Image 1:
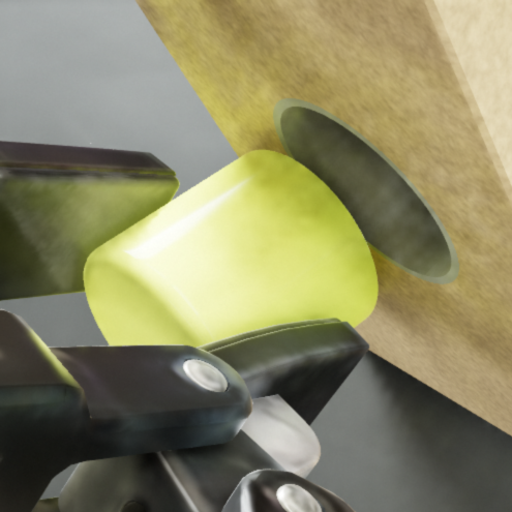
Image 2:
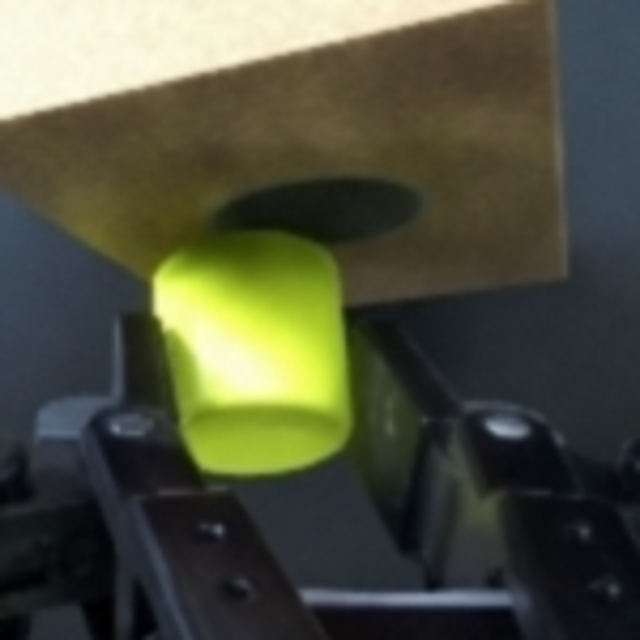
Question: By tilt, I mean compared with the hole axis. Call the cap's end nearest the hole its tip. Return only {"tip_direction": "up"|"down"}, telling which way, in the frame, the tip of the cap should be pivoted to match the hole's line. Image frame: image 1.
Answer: {"tip_direction": "up"}
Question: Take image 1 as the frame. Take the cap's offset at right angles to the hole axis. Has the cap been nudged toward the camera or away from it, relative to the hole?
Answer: Away from it
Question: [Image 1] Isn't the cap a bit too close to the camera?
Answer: No
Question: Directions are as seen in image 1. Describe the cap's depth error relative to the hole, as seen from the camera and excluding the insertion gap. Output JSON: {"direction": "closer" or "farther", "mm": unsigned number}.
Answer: {"direction": "farther", "mm": 18.2}
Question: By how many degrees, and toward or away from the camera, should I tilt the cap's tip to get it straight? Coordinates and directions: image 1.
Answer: 14.6 degrees, toward the camera.
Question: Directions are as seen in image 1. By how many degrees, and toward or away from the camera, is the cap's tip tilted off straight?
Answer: 14.6 degrees, away from the camera.
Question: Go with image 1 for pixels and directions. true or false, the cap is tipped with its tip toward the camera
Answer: false
